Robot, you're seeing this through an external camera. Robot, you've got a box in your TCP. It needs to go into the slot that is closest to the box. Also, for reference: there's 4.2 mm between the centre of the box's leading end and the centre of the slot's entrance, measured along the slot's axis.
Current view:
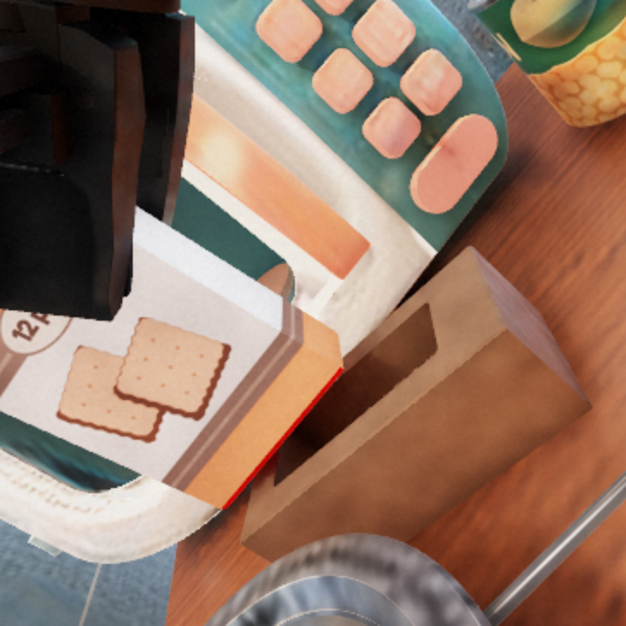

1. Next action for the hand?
Tilt the box's rear end 6° toward the top of the picture, pivoting on its leading end. Twist it 7° clockwise, as seen from its rear end. Move the box 14 mm toward the top of the picture and 14 mm nearer to the camera. Then push it straight in.

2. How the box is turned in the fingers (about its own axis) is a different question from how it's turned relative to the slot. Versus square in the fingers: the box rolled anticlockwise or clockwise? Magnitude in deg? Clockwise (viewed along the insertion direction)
6° anticlockwise

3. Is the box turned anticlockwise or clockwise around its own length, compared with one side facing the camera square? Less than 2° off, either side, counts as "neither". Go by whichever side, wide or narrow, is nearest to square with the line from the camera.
clockwise

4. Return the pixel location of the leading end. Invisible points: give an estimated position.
(284, 421)

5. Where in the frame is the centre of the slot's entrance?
(351, 393)

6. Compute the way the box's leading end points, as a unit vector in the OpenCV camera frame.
[0.77, 0.54, 0.36]

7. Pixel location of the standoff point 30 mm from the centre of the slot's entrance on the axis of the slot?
(249, 315)

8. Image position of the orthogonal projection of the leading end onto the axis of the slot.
(338, 383)

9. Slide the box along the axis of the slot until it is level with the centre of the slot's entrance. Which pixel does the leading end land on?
(297, 430)
